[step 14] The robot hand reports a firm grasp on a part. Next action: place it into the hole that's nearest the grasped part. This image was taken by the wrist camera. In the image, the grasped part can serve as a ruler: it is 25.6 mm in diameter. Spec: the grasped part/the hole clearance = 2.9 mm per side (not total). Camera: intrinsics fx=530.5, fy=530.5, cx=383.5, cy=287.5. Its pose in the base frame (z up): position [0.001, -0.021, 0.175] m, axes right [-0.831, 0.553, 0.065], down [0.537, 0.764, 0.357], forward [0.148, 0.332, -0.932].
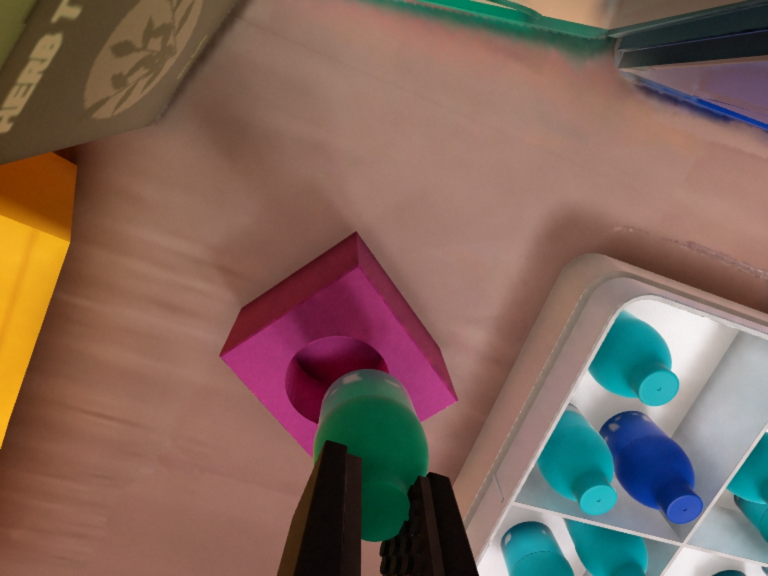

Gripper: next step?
Tilt the part's back end 6° away from the viewer, pivoting on its leading end. Move the part 0.79 cm to the left and 0.49 cm away from the viewer. Then push it straight in.
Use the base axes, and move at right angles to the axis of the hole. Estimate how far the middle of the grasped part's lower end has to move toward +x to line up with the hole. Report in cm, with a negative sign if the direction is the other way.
+0.92
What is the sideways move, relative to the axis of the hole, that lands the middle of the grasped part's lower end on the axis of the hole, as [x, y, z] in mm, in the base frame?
[9.2, -0.4, 0.0]
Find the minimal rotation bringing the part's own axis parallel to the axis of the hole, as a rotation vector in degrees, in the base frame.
[-5, 4, 0]
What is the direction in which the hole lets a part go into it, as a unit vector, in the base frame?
[0.00, 0.00, -1.00]
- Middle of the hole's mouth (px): [337, 383]
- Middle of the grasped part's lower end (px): [366, 409]
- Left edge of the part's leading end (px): [320, 411]
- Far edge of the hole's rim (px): [338, 427]
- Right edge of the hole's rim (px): [390, 381]
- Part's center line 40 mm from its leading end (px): [376, 510]
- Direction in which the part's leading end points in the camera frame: [-0.08, -0.25, 0.97]
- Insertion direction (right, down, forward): [-0.07, -0.36, 0.93]
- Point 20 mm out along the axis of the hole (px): [336, 422]
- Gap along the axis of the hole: 2.18 cm
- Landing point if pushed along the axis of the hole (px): [363, 368]
